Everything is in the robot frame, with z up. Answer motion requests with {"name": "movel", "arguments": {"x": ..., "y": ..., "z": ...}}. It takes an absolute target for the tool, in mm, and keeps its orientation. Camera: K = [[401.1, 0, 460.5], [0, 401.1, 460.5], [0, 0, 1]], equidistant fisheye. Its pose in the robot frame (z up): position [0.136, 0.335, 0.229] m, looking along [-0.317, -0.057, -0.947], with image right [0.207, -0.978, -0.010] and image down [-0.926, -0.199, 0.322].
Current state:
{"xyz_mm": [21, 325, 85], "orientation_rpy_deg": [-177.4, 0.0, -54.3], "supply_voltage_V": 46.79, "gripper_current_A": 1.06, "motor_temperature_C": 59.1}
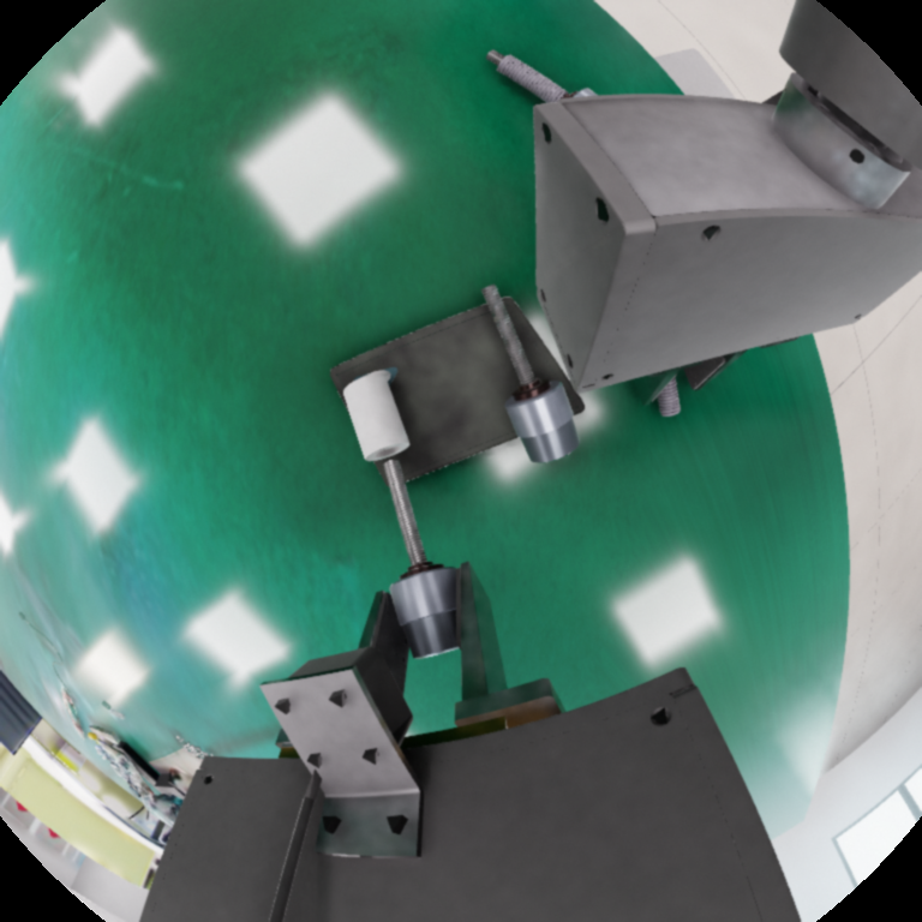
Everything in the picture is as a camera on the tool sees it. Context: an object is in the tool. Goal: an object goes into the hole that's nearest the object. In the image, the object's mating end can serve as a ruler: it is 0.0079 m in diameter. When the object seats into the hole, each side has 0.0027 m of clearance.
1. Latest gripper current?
1.06 A
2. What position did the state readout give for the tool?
[21, 325, 85]
